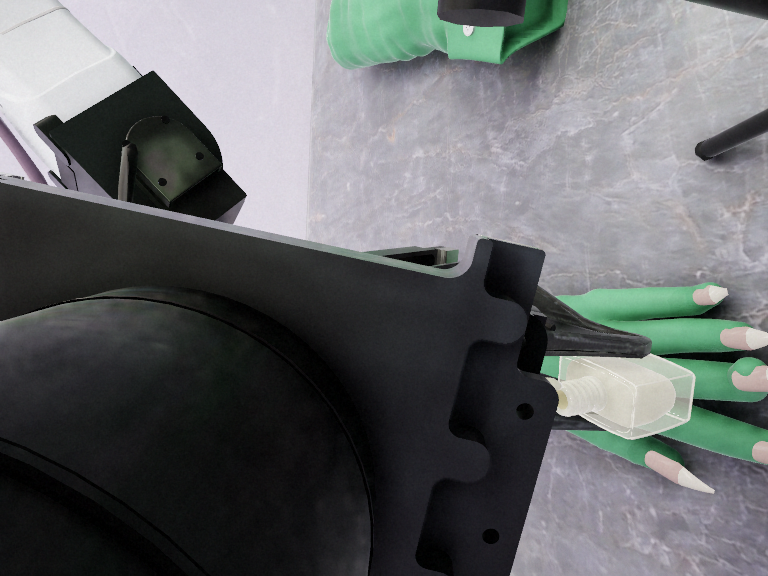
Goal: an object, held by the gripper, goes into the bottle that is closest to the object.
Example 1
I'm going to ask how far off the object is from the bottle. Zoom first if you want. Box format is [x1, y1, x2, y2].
[510, 340, 610, 440]
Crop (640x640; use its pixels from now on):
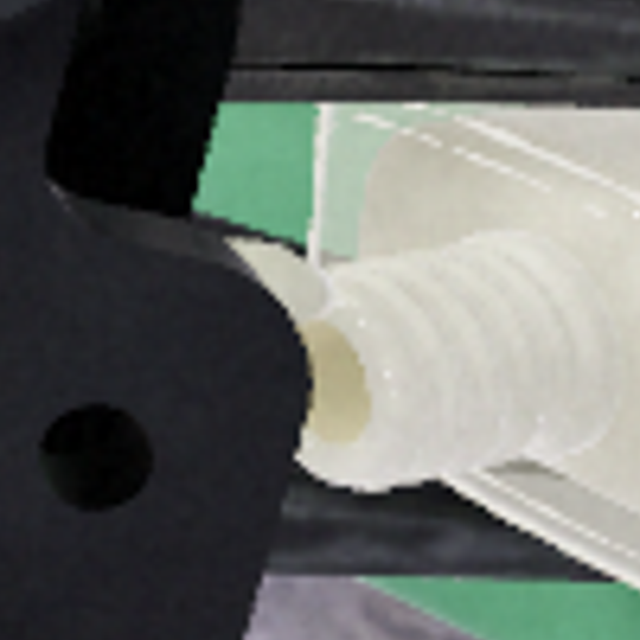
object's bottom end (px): (322, 292)
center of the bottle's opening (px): (321, 382)
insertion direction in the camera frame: [0.91, -0.05, 0.42]
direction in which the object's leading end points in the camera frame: [0.93, 0.17, 0.32]
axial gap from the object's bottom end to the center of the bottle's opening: 3 mm
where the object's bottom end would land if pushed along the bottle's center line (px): (373, 284)
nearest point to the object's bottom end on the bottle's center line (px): (270, 390)
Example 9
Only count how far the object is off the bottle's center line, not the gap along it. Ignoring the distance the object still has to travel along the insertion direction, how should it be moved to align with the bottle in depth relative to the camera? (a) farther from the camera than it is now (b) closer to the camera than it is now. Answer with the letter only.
a
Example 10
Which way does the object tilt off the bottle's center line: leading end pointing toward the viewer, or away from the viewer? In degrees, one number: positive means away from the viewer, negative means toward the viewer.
-2.1
